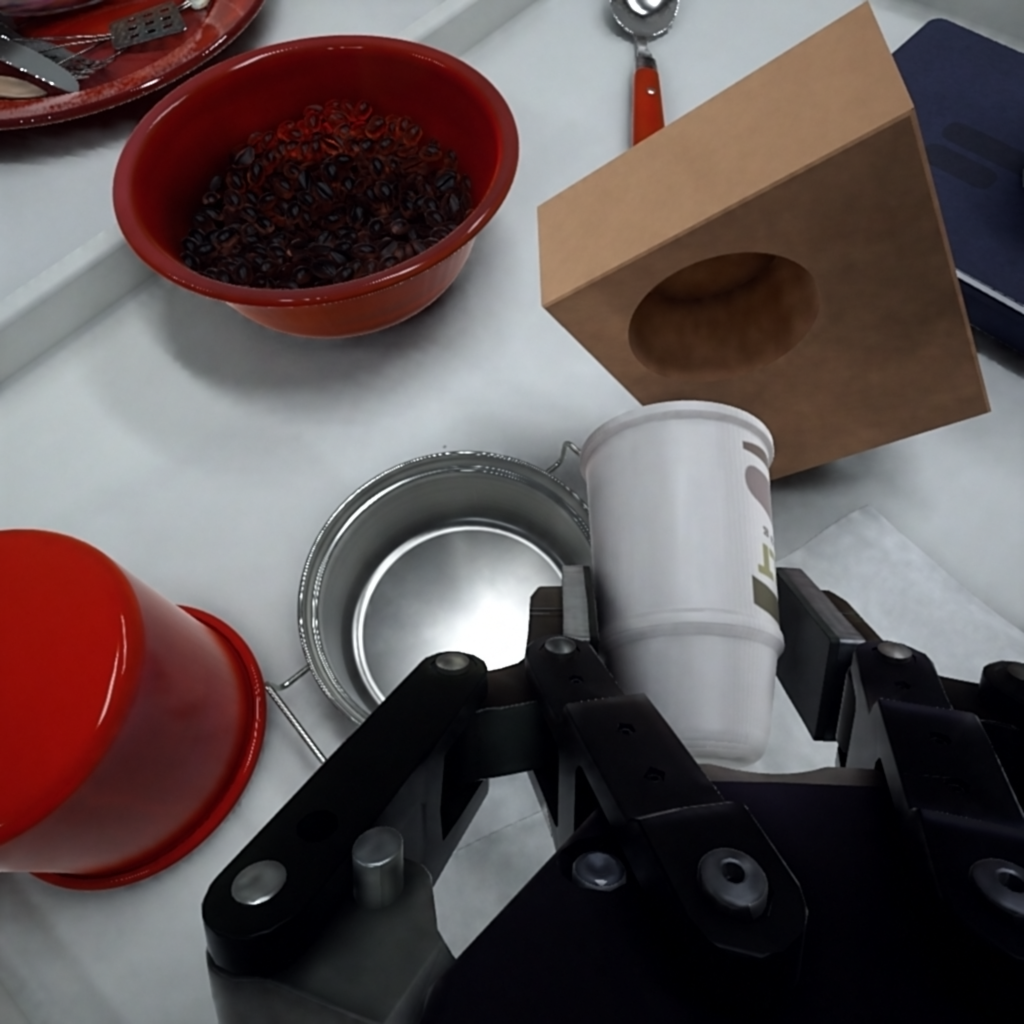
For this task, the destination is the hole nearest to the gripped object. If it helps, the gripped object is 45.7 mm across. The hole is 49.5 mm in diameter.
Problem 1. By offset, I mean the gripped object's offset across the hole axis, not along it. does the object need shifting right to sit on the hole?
yes
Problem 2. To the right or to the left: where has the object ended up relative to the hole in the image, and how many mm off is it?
To the left, 16.9 mm
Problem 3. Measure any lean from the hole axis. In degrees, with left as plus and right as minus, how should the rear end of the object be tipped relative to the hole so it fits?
-3°
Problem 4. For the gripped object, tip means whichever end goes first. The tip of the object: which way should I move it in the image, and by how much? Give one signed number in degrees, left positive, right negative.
3°
